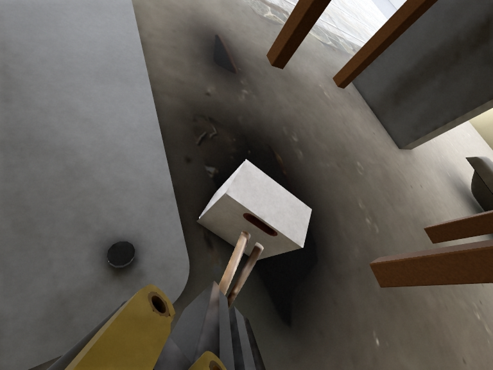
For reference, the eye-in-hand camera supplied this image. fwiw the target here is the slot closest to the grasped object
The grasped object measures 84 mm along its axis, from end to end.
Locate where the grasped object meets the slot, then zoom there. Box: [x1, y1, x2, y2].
[190, 170, 330, 310]
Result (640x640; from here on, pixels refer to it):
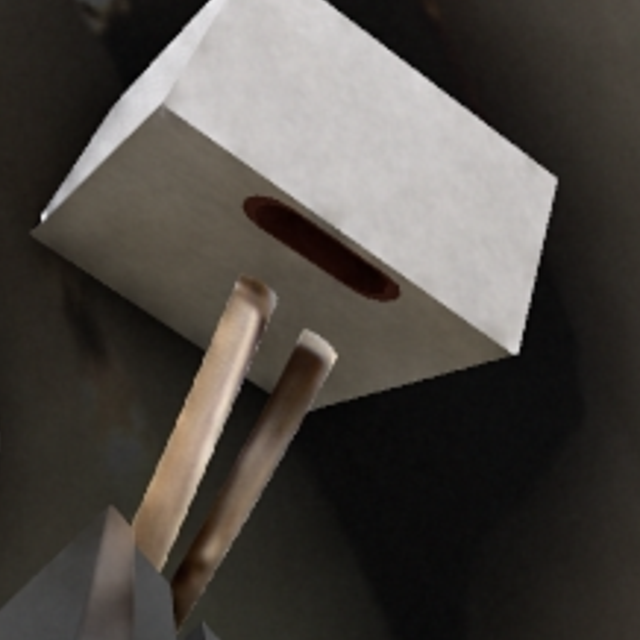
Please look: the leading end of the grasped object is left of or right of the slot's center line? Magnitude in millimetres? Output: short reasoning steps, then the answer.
Leading end at (290, 312), slot at (321, 250)
Gap along the axis ≈ 12.3 mm
Pushed straight in, it lands at (314, 253)
Its miss has a component of 5.2 px left
Scale that way ≈ 5.73 px/mm
Offset = 5.2 / 5.73 = 0.9 mm
=> left, 0.9 mm
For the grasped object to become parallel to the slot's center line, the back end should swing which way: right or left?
right
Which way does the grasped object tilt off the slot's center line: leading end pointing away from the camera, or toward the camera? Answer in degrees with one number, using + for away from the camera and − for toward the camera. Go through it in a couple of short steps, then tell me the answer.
If it were straight, the grasped object would be seen about 64° from end-on
It's seen about 56° from end-on
Its back end leans 64 - 56 = 8° toward the camera, so its leading end points away from the camera
=> +8
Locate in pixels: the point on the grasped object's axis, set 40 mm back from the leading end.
(183, 534)
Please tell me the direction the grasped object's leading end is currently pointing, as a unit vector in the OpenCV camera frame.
[0.39, -0.57, 0.72]
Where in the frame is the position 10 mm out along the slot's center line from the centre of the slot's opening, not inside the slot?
(301, 298)
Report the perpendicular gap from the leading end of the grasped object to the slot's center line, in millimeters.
2.1 mm
